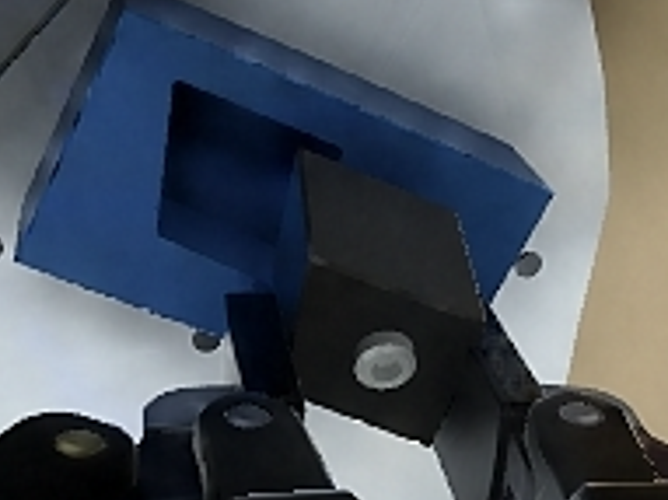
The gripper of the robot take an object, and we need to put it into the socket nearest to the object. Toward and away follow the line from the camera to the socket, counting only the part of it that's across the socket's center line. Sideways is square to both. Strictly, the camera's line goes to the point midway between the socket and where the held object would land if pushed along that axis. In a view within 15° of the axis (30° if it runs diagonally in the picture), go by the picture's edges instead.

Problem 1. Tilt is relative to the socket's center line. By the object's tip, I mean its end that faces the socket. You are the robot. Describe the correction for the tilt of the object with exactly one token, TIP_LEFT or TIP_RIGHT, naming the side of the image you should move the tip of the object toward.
TIP_LEFT
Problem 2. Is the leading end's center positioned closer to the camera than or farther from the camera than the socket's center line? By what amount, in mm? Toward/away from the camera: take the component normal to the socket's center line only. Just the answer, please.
12.5 mm farther
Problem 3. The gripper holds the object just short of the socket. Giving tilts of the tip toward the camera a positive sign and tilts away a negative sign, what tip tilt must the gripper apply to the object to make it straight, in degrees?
-10°
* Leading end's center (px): (357, 245)
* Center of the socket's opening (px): (243, 195)
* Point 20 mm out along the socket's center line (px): (262, 254)
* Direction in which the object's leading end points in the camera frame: [0.03, -0.56, 0.83]
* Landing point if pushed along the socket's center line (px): (351, 232)
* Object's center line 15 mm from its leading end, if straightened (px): (380, 292)
